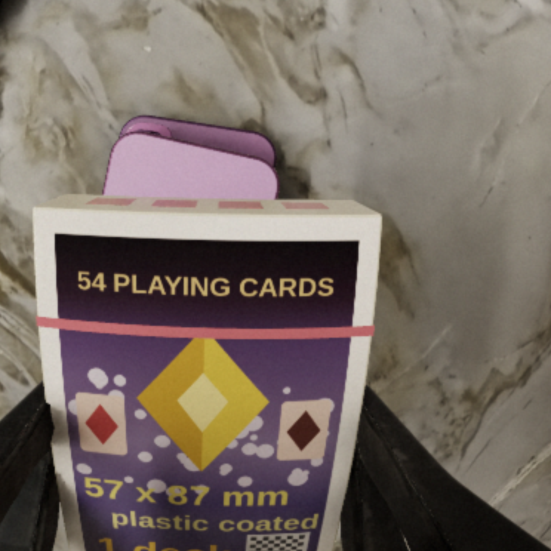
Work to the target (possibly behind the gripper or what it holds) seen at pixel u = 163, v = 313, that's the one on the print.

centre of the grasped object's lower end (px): [204, 394]
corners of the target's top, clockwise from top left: [115, 124], [287, 162], [208, 463], [61, 427]
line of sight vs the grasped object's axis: 30°
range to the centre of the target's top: 21.2 cm
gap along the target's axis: 99 mm
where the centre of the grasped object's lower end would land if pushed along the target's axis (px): [214, 278]
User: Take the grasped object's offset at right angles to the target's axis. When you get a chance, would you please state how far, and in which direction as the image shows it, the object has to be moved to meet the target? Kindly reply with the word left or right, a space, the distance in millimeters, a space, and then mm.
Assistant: left 18 mm
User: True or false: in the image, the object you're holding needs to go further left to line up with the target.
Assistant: True
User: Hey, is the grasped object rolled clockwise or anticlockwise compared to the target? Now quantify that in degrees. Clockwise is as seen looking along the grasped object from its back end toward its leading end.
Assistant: anticlockwise, 11°
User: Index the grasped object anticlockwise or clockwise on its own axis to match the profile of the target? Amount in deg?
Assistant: clockwise, 11°
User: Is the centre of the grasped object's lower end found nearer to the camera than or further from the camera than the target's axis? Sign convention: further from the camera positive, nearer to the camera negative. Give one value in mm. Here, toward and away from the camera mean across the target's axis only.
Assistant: -21
